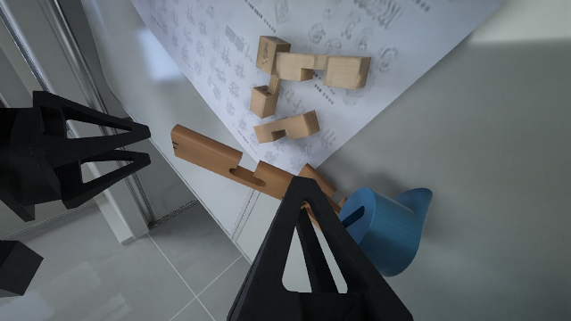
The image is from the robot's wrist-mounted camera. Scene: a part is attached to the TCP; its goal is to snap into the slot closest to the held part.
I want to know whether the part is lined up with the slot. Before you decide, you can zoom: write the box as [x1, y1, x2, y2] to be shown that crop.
[150, 10, 410, 270]
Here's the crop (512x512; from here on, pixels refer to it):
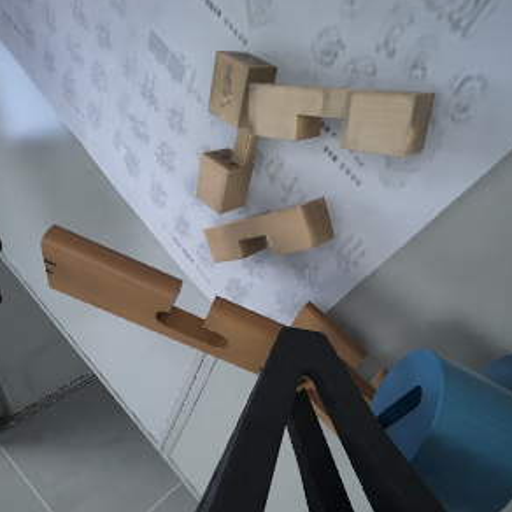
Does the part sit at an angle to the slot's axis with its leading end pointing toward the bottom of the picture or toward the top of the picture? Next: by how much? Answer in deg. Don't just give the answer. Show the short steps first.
Leading end at (313,370)
50 mm back along its center line: (177,311)
If it were straight, that would be at (182,303)
The difference has a component of 9.8 px toward the bottom of the picture
At about 3.03 px/mm, that's 9.8 / 3.03 = 3.2 mm
Its back end leans asin(3.2 / 50) = 4° that way, so its leading end points toward the top of the picture
So: up, 4°
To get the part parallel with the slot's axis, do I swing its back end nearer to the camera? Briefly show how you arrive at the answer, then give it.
If it were straight, the part would be seen about 77° from end-on
It's seen about 73° from end-on
Its back end leans 77 - 73 = 4° nearer to the camera, so its leading end points further from the camera
So: no
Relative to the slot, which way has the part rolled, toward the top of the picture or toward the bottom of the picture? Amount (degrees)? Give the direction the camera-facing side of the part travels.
down, 8°
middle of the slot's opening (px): (396,411)
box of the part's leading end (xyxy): [297, 345, 333, 391]
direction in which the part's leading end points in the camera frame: [0.91, 0.40, 0.11]
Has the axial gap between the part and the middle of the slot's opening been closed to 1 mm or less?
no
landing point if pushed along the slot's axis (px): (396,412)
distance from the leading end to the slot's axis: 0.3 mm
